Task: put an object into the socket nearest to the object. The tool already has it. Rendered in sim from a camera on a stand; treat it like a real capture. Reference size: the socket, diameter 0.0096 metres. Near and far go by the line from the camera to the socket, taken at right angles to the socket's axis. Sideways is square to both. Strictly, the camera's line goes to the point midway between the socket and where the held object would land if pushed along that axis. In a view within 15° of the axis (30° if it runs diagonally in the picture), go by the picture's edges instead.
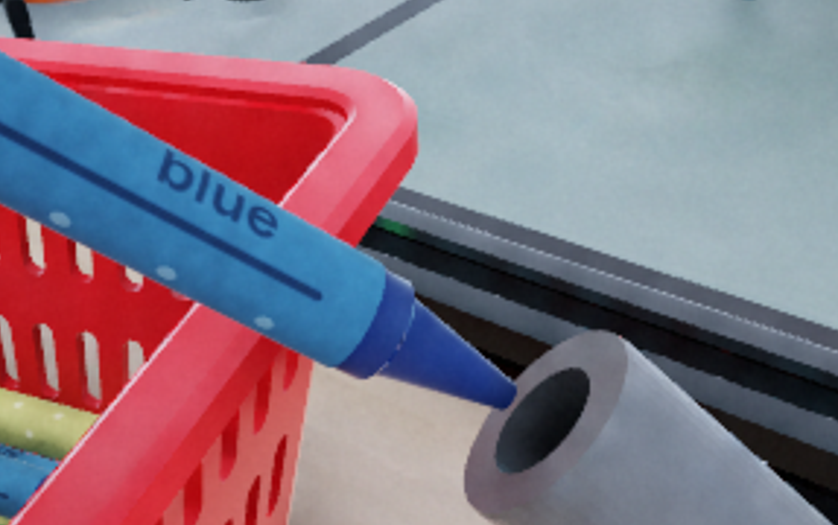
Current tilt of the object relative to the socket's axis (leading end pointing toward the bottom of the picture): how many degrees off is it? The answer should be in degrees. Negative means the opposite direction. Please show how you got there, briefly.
Leading end at [511, 398]
30 mm back along its center line: [139, 202]
If it were straight, that would be at [180, 128]
The difference has a component of 81.9 px toward the bottom of the picture
At about 15.94 px/mm, that's 81.9 / 15.94 = 5.1 mm
Its rear end leans asin(5.1 / 30) = 10° that way, so its leading end points toward the top of the picture
So: -10
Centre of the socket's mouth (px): [540, 420]
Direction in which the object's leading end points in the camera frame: [0.84, 0.38, 0.40]
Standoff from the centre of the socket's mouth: 2.8 mm
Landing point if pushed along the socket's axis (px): [537, 420]
